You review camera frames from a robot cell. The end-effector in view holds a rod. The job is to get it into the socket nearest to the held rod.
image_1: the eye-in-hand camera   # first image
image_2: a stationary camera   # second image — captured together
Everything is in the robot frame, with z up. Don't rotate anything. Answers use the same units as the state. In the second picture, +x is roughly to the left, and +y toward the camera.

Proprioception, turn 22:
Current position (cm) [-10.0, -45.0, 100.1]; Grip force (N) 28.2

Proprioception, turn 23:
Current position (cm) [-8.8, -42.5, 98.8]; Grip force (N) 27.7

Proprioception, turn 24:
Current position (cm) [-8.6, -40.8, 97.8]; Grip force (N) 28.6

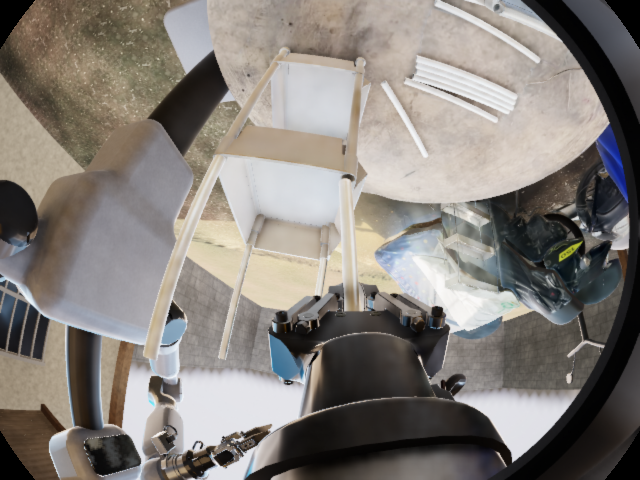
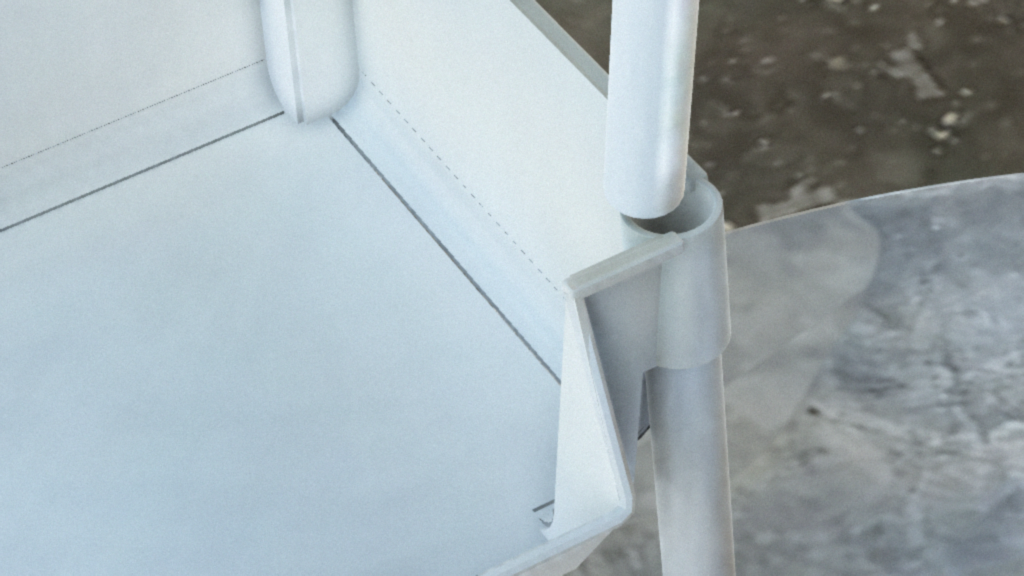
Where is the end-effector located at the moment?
[-8.6, -40.8, 97.8]
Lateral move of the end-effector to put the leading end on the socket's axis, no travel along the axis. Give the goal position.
[-9.1, -40.8, 97.8]
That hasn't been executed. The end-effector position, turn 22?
[-10.0, -45.0, 100.1]
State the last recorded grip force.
28.6 N
